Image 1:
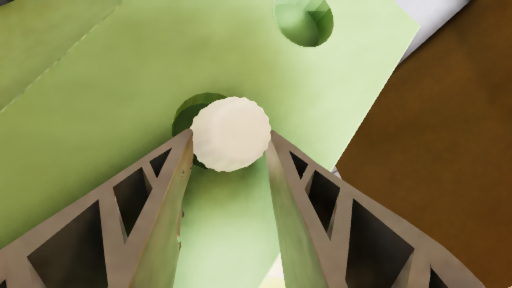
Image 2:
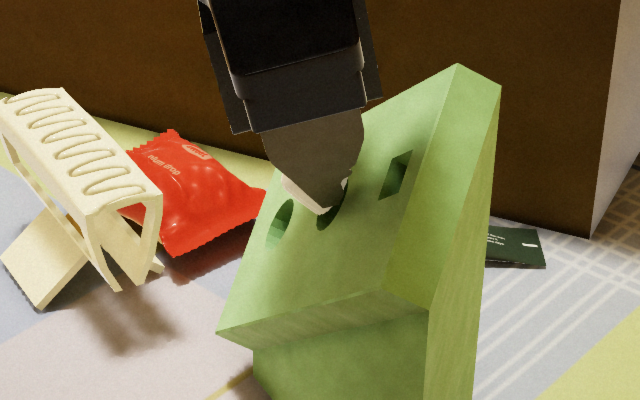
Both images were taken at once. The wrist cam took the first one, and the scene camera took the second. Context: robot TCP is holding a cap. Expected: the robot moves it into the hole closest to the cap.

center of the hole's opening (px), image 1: (212,130)
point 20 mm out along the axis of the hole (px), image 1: (234,103)
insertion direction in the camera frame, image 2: [0.86, 0.41, 0.30]
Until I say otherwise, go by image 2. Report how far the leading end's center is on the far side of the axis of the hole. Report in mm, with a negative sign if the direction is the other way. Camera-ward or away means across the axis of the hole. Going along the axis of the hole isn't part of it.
1.2
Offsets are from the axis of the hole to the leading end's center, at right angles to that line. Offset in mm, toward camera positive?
-1.2 mm
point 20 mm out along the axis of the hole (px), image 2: (269,172)
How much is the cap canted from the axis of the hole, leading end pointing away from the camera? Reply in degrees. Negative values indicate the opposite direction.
3
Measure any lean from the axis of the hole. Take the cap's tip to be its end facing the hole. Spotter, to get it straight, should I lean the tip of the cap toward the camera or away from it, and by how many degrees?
Toward the camera, 3°
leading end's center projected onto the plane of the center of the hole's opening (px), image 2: (335,192)
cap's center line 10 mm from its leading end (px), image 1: (235,132)
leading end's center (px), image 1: (224,136)
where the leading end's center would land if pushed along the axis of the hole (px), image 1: (223,137)
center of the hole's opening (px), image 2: (332,202)
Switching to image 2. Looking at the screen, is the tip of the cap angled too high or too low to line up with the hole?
Too low
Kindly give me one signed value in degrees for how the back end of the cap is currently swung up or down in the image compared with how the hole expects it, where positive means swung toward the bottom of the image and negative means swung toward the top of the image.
-6°
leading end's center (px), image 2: (331,190)
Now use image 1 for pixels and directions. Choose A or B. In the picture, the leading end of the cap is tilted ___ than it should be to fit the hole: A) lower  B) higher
B
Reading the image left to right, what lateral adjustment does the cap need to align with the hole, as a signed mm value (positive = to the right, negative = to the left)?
-2.5 mm
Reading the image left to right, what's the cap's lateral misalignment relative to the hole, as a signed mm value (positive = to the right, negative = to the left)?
+2.5 mm
